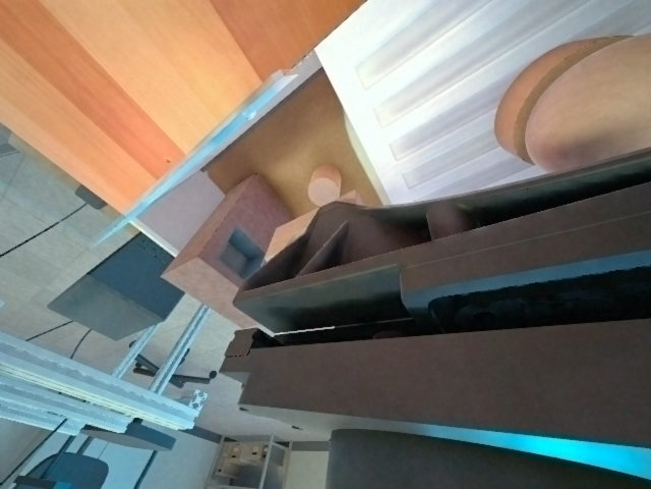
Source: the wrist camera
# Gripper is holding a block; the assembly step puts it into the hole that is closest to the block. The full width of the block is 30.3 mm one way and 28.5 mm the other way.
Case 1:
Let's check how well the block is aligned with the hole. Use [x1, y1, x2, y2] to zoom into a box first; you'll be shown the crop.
[200, 170, 350, 320]
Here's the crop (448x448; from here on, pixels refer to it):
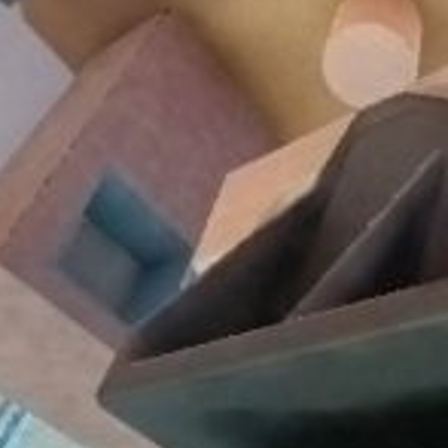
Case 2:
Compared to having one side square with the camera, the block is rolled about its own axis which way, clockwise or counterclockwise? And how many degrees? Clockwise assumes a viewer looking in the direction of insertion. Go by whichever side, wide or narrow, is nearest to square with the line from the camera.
Counterclockwise, 34°
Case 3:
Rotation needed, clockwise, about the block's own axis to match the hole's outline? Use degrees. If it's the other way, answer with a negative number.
0
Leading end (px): [250, 259]
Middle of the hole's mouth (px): [132, 256]
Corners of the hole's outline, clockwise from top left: [109, 168], [194, 250], [155, 348], [50, 264]
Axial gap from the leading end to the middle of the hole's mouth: 32 mm
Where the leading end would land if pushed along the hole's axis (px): [148, 302]
